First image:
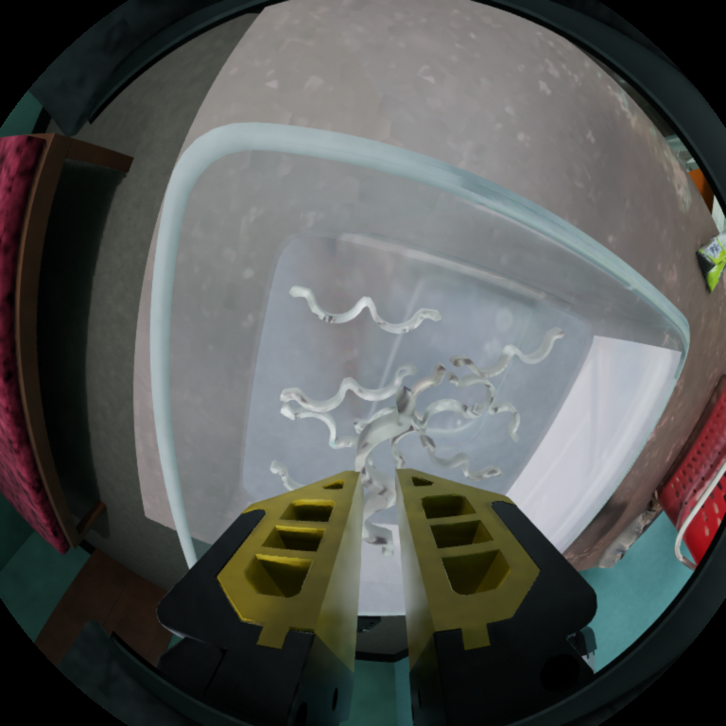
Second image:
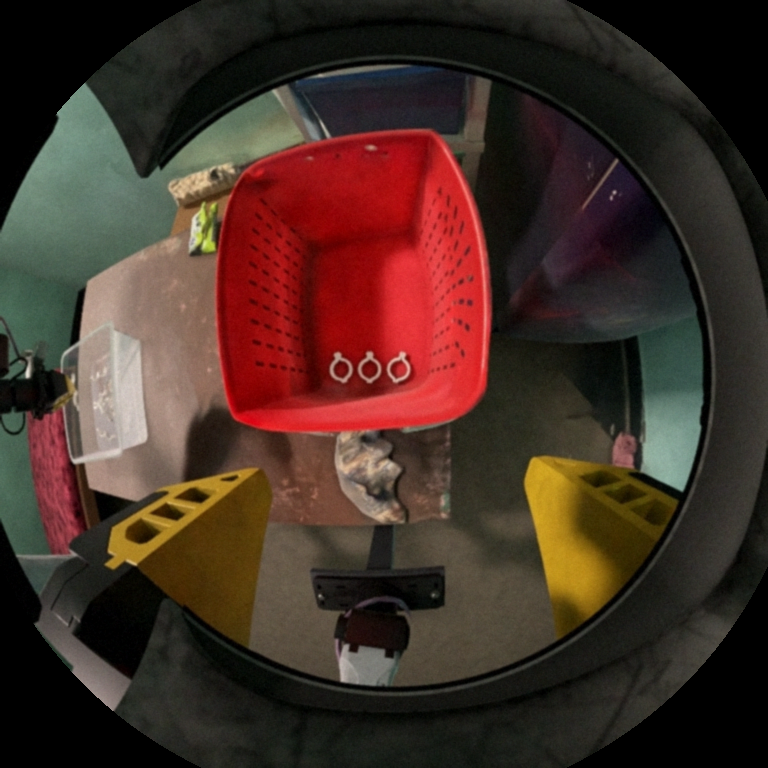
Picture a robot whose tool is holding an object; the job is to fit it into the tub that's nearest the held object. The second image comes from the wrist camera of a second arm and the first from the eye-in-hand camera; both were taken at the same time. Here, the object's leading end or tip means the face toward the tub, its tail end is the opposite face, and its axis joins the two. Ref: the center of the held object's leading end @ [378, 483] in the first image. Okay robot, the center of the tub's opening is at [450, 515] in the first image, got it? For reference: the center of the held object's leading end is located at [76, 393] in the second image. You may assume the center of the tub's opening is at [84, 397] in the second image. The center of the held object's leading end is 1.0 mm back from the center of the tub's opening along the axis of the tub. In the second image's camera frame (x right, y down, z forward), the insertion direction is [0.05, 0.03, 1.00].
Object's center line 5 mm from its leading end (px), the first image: [378, 494]
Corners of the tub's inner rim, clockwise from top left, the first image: [190, 143], [692, 337], [513, 597], [205, 585]
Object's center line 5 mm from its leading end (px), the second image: [74, 393]
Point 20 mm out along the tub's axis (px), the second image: [76, 397]
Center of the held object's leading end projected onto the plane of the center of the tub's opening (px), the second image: [76, 393]
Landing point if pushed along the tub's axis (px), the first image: [377, 481]
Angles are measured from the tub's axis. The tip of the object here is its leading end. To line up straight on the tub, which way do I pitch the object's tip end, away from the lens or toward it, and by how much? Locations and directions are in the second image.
Away from the lens, 3°
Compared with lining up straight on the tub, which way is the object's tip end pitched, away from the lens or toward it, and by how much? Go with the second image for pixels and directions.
Toward the lens, 3°
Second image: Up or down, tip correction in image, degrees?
Down 2°
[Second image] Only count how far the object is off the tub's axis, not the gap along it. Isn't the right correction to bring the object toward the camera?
Yes
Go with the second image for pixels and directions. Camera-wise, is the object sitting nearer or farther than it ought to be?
farther
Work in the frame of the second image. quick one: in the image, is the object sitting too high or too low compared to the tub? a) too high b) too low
a
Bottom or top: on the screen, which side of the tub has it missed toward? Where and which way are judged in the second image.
top
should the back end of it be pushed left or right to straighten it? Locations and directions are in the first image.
right
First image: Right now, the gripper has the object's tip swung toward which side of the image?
Right
